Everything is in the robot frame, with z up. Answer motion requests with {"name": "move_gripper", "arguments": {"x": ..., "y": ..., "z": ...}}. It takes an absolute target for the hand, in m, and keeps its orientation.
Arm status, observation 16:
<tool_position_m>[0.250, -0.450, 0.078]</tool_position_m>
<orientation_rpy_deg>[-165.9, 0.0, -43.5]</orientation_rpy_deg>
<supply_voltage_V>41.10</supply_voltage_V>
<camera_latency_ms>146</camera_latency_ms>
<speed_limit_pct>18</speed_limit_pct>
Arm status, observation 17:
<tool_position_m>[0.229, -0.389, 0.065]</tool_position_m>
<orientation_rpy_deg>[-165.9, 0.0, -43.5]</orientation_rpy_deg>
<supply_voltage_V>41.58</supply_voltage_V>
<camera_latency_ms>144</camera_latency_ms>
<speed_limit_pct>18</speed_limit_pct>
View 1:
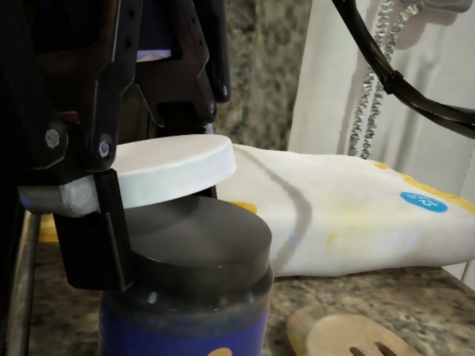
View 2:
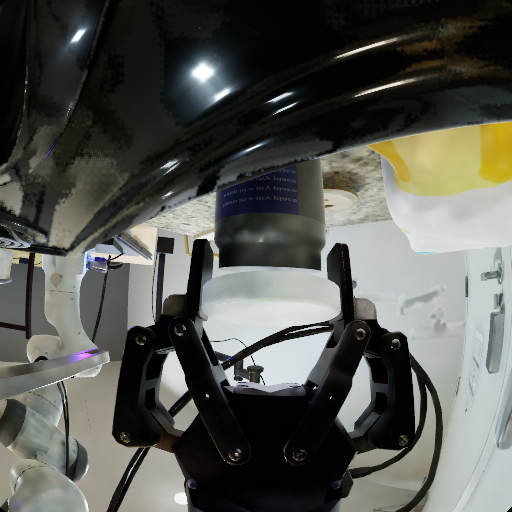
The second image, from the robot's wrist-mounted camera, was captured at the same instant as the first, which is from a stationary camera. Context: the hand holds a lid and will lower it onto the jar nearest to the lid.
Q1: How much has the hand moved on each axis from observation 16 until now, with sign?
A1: [-0.021, 0.061, -0.013]
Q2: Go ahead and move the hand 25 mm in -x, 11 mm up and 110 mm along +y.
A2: {"name": "move_gripper", "arguments": {"x": 0.204, "y": -0.279, "z": 0.076}}
